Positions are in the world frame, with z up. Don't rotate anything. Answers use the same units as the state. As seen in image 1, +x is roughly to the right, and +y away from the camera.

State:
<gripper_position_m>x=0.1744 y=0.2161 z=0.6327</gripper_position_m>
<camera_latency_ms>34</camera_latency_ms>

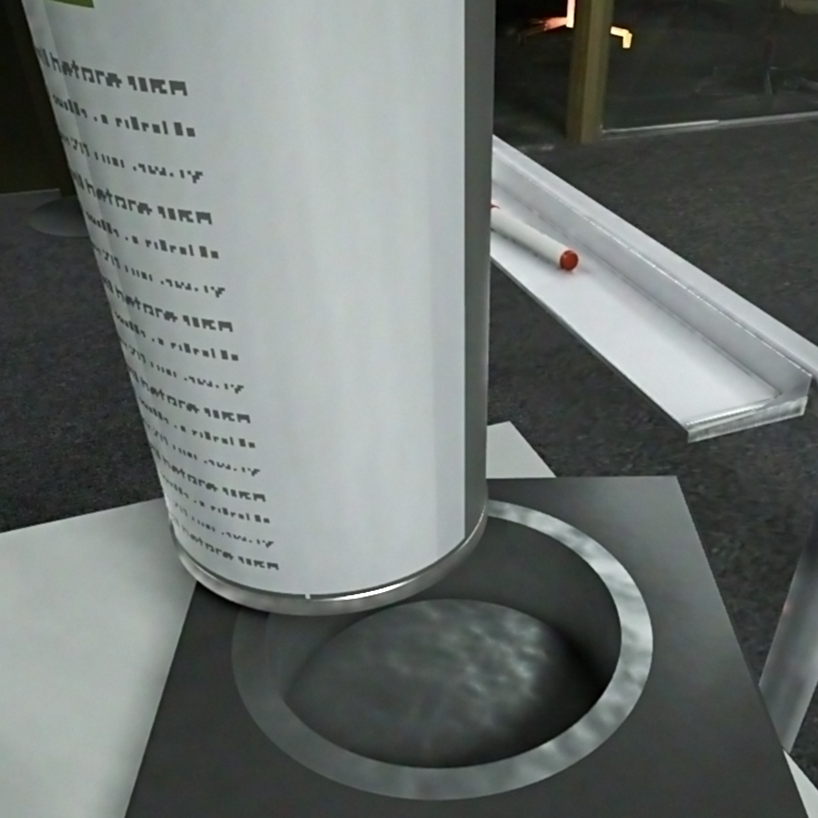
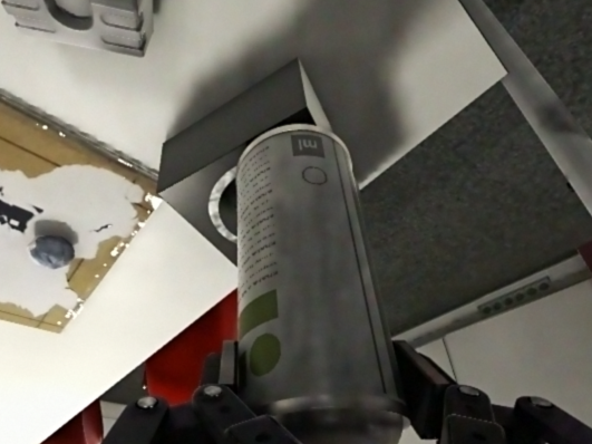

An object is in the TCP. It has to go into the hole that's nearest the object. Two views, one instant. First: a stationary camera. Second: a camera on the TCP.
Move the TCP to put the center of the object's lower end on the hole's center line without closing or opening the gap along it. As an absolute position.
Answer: x=0.1974 y=0.1900 z=0.6327
